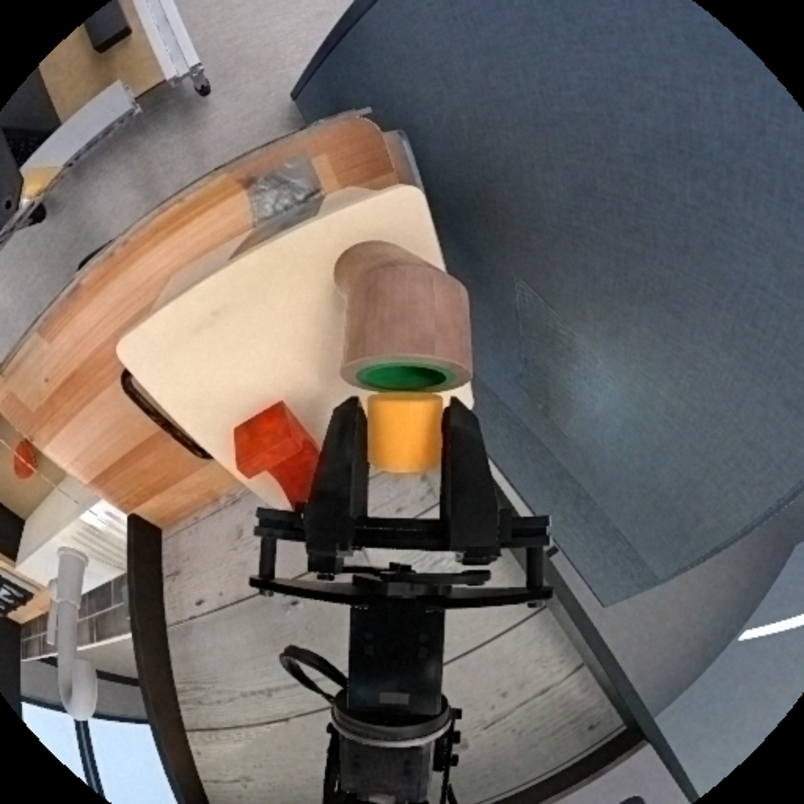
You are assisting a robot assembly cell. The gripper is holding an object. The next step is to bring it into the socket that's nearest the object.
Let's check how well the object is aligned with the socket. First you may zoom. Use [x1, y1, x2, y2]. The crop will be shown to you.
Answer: [320, 320, 480, 480]
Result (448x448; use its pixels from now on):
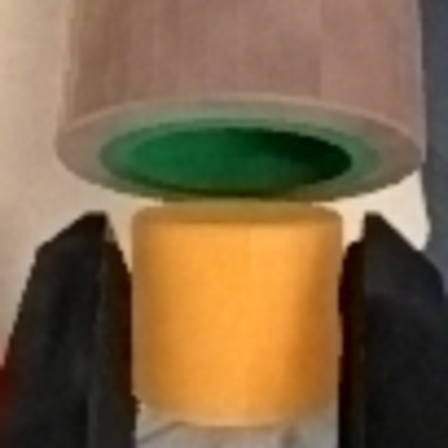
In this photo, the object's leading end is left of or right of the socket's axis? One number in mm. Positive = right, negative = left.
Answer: -0.3
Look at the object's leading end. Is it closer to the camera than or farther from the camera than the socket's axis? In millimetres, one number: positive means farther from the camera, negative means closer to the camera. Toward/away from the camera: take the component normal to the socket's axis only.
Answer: 4.8
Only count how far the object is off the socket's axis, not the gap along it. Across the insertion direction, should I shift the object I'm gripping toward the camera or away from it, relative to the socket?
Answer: I should shift it toward the camera.
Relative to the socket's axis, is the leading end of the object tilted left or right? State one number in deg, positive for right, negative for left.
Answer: -1.0
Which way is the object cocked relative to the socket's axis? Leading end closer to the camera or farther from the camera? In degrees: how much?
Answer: closer, 20.9 degrees
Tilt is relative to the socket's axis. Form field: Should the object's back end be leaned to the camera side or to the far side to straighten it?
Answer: The back end should be leaned 20.9° to the camera side.
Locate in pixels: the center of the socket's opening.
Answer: (239, 163)
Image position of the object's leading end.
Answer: (236, 209)
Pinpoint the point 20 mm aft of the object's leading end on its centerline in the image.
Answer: (236, 360)
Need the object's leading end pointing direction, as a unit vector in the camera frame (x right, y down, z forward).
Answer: [0.00, -0.99, -0.14]
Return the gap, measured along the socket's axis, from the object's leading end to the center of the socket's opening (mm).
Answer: 4.8 mm
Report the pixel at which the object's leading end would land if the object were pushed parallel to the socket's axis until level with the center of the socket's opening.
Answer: (237, 173)
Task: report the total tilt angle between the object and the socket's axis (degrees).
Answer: 20.9 degrees
